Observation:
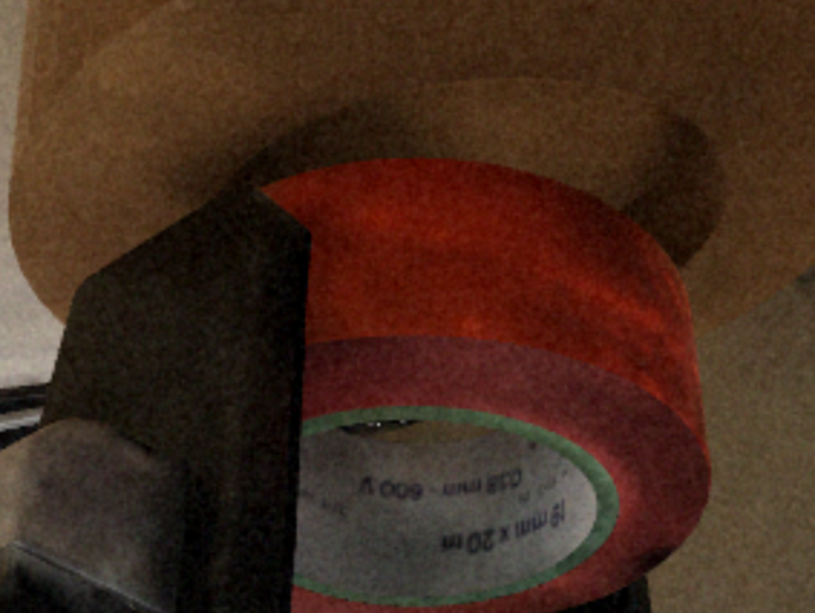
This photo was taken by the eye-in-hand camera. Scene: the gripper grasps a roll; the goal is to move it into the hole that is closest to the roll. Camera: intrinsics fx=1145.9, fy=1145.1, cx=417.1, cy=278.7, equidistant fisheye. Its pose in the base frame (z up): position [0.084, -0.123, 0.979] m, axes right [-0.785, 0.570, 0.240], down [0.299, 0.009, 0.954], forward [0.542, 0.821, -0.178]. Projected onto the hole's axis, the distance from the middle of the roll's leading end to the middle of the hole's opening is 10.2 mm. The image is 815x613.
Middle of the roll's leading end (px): (421, 349)
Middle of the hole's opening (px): (467, 241)
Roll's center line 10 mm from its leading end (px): (422, 434)
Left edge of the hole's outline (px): (206, 281)
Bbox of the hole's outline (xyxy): [201, 78, 727, 355]
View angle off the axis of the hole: 61°
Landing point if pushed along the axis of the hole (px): (408, 259)

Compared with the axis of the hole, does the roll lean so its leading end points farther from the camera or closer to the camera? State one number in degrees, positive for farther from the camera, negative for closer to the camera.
14

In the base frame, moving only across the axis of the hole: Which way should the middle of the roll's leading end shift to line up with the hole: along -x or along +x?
-x

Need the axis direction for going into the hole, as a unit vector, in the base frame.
[0.09, 0.31, -0.95]

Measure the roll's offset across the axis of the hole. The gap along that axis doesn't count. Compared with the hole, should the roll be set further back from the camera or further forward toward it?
Further forward

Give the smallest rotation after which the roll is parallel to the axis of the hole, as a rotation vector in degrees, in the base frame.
[-14, 4, 0]

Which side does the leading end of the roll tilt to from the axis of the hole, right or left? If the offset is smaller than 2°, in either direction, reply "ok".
Right

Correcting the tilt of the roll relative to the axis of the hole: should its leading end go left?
Yes

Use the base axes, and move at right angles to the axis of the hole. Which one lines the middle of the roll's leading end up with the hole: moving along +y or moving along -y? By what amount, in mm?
1.9 mm +y

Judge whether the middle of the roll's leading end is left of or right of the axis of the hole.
Left

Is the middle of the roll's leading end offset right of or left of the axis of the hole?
Left
